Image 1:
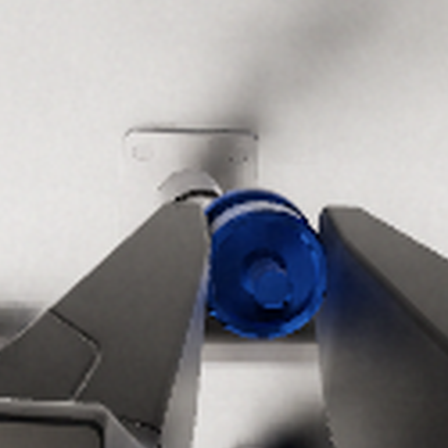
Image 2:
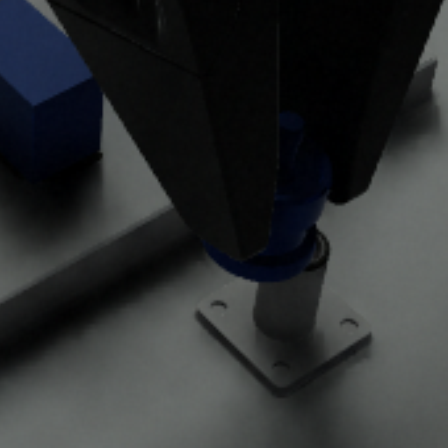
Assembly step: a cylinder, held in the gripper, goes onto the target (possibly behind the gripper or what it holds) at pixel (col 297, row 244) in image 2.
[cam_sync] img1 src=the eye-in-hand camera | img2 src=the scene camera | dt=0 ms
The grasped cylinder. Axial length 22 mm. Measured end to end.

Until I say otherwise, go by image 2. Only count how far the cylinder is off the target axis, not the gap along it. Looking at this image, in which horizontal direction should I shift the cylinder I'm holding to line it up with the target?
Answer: To the right.

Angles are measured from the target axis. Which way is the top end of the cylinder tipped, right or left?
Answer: It's tipped right.

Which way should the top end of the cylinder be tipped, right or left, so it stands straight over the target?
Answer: It should be tipped left.

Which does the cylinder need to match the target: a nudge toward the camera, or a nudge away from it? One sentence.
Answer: It needs a nudge away from the camera.
